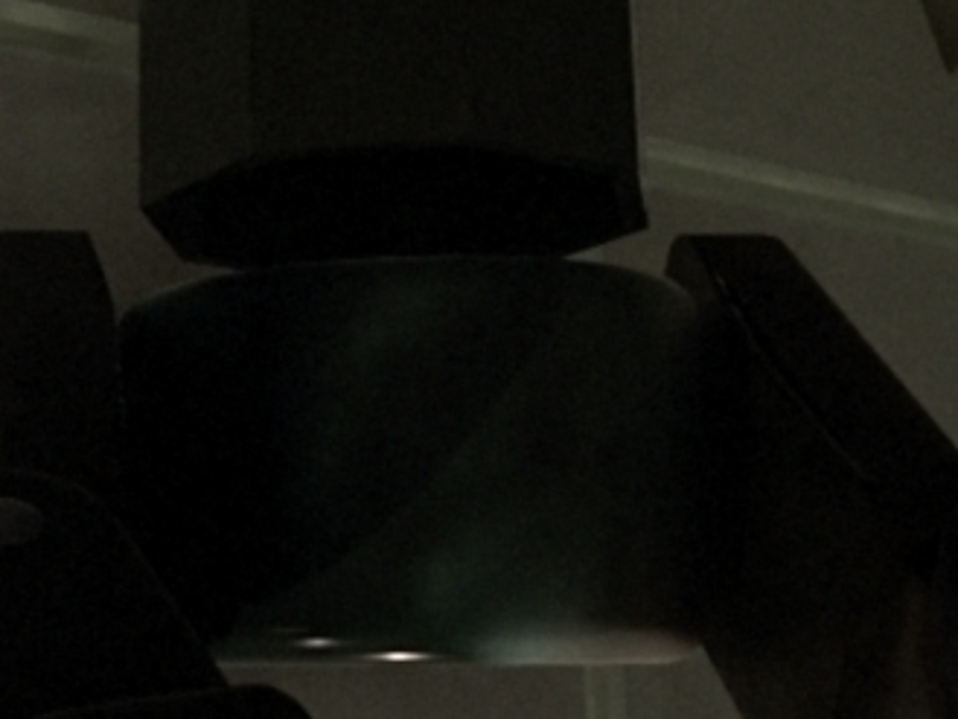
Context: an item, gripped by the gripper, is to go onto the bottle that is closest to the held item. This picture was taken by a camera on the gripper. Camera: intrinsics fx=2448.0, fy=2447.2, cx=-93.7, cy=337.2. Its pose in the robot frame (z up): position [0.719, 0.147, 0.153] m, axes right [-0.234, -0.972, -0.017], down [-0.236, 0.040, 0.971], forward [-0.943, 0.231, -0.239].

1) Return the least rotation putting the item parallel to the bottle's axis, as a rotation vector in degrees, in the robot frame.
[1, 7, 0]

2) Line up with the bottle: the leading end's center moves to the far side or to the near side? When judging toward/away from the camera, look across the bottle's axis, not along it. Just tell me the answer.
Near side

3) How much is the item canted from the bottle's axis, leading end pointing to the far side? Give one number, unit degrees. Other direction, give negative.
-7

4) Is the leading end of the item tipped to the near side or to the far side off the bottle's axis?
Near side

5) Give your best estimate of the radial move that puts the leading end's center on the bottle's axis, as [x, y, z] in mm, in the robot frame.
[5.5, -0.2, 0.0]

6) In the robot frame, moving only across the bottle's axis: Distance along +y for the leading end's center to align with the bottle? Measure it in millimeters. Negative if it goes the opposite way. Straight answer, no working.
0

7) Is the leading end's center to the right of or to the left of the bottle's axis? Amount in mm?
0 mm

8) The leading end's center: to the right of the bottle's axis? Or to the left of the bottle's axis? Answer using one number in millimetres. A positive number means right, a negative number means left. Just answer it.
0

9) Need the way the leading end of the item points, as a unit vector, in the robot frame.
[0.13, -0.01, -0.99]
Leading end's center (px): x=399, y=293
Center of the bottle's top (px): x=398, y=220
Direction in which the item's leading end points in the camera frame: [0.00, -0.99, 0.11]
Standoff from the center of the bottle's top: 3 mm
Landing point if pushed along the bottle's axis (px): x=398, y=244
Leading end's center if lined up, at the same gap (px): x=400, y=270
